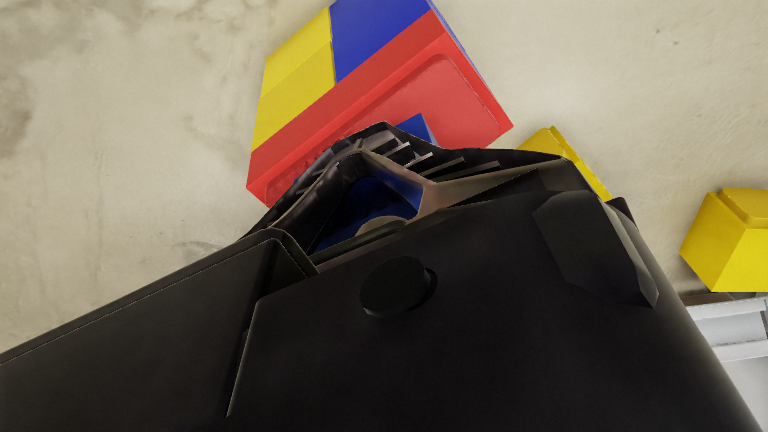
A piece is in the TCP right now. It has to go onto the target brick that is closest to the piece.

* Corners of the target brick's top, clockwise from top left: (258, 198), (447, 53), (506, 134), (327, 258)
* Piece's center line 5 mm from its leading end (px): (391, 212)
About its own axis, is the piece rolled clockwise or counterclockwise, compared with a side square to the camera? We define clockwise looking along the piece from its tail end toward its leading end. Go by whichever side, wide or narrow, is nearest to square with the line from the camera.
Counterclockwise
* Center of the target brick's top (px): (381, 166)
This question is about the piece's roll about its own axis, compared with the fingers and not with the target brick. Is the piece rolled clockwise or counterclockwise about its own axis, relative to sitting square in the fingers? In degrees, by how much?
0°
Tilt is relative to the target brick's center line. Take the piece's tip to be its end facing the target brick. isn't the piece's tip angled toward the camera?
no
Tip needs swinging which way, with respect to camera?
Toward the camera.
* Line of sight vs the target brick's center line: 31°
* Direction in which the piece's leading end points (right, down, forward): [-0.09, -0.54, 0.84]
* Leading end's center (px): (389, 200)
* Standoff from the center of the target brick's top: 15.5 mm
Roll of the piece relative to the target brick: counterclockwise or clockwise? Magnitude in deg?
10° clockwise
